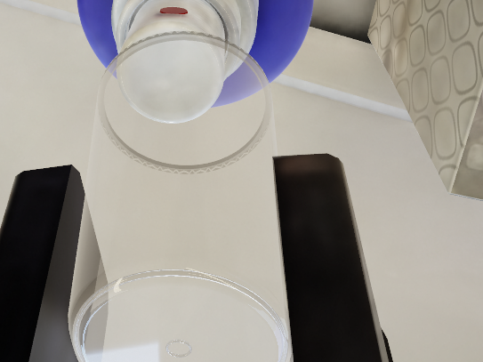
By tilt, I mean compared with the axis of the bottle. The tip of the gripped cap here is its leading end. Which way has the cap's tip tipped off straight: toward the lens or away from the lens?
Toward the lens, by 16°.
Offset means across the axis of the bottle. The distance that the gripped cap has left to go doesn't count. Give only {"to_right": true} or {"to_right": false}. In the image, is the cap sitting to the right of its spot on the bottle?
{"to_right": true}
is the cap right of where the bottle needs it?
yes
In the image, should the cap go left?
Yes
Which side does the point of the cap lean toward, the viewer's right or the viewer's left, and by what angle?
The viewer's left, 8°
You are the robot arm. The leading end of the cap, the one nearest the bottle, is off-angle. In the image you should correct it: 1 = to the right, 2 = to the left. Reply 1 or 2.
1
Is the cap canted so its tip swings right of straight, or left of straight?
Left
